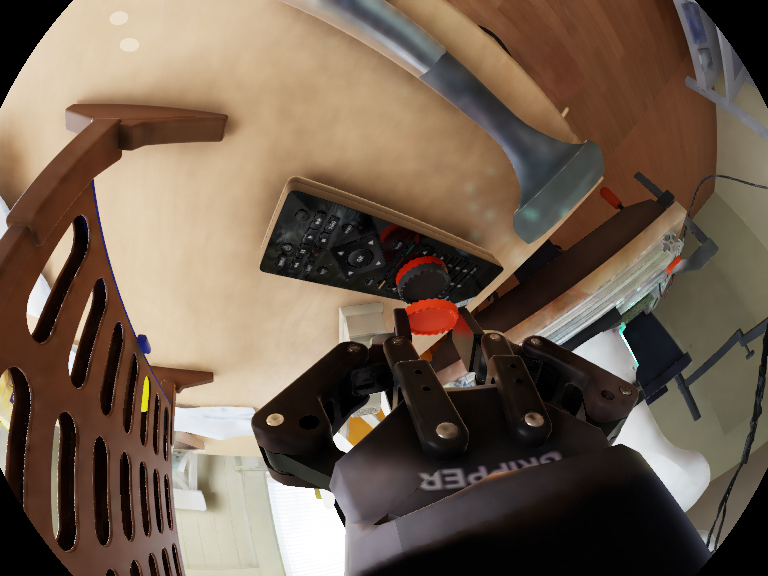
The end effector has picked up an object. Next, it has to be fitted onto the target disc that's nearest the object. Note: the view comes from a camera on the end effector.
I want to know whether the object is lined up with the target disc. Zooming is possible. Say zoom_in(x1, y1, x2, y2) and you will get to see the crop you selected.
zoom_in(380, 260, 480, 360)
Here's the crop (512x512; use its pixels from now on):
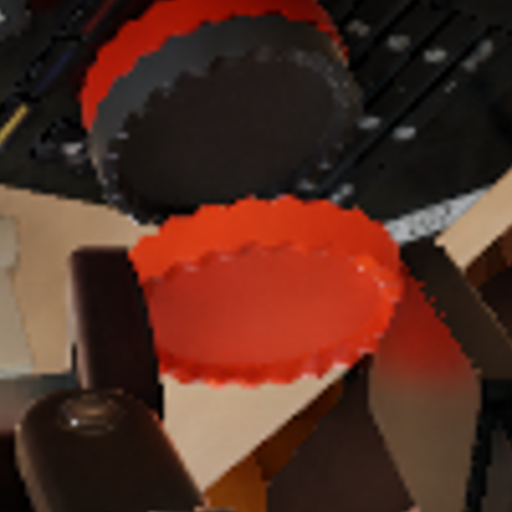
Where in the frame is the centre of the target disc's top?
(234, 147)
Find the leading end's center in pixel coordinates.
(256, 275)
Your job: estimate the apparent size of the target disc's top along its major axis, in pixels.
276 px
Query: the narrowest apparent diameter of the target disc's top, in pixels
159 px
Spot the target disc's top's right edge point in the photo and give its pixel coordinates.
(362, 93)
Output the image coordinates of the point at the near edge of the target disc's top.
(201, 67)
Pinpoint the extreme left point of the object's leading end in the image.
(116, 302)
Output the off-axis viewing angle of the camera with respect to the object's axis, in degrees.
60°
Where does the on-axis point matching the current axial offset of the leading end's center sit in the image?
(283, 264)
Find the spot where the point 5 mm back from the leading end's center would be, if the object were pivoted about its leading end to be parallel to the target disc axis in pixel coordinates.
(270, 311)
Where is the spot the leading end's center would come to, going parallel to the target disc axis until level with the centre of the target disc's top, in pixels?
(208, 157)
